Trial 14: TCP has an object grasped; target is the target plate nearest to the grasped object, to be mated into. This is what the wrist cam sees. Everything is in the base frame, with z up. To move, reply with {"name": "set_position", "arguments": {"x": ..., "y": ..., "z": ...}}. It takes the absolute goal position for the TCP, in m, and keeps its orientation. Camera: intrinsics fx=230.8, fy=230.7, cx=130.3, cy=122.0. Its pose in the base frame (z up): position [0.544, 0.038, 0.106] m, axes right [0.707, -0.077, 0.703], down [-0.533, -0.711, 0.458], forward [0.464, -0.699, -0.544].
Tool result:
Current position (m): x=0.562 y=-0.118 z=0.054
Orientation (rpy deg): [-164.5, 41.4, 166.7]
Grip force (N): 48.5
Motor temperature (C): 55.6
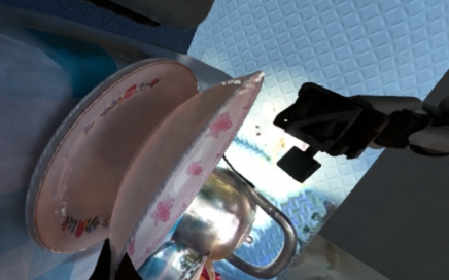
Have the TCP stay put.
{"name": "set_position", "arguments": {"x": 0.562, "y": -0.118, "z": 0.054}}
